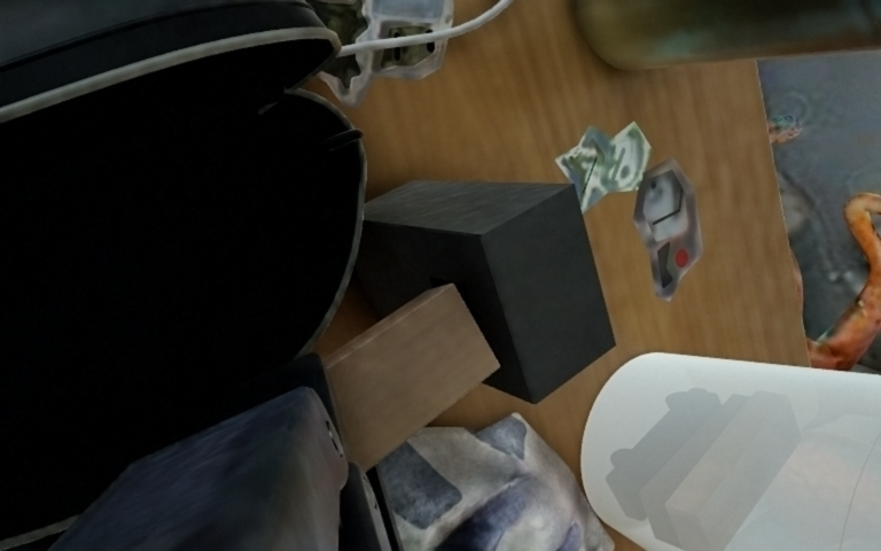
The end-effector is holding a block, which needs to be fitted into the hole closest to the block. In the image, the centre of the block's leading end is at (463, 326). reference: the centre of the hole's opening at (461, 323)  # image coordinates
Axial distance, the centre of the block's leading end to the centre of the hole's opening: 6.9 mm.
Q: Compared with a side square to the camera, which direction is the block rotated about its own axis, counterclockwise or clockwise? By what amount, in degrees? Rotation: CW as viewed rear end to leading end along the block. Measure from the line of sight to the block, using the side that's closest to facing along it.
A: Clockwise, 13°
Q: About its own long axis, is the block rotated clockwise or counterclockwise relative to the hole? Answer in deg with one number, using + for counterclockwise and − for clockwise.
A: +16
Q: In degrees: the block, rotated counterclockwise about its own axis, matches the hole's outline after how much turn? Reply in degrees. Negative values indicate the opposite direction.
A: -16
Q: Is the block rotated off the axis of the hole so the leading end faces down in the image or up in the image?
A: Up
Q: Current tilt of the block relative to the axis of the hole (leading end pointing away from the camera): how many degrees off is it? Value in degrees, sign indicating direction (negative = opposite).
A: +1
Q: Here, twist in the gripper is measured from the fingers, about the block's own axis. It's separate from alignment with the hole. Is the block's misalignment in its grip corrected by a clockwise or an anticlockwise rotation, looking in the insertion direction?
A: Clockwise
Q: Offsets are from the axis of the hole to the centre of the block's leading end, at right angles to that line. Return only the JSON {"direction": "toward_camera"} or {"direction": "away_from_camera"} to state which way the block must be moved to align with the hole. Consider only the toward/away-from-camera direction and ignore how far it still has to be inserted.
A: {"direction": "away_from_camera"}
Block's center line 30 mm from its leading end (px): (372, 392)
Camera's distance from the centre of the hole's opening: 19.4 cm
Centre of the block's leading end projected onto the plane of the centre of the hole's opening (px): (483, 314)
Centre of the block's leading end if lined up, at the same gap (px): (441, 335)
